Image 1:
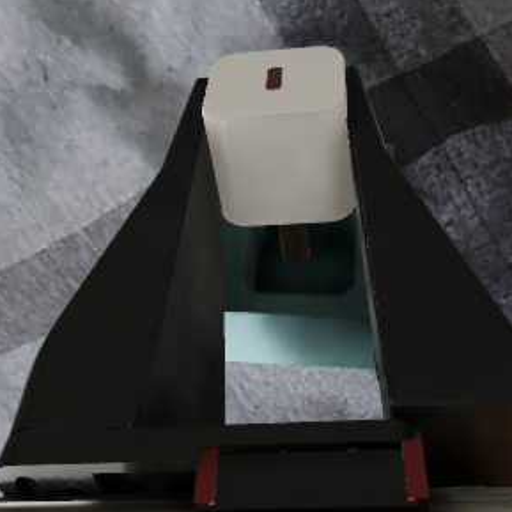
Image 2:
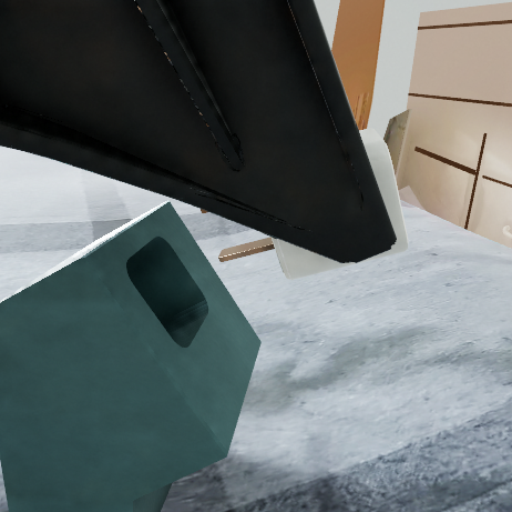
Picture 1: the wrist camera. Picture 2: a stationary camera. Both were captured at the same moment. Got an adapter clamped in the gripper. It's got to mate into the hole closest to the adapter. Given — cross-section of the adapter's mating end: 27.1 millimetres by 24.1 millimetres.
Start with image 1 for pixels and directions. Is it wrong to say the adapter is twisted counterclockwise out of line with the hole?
No
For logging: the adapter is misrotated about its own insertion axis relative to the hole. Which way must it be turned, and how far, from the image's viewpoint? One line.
clockwise 4.5 degrees
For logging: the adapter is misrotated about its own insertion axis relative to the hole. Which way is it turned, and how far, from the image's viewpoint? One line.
counterclockwise 4.5 degrees
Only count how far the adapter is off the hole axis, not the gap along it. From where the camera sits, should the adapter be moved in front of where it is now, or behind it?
behind
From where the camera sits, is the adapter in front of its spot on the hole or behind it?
in front
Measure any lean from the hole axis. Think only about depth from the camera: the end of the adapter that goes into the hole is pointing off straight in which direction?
Toward the camera
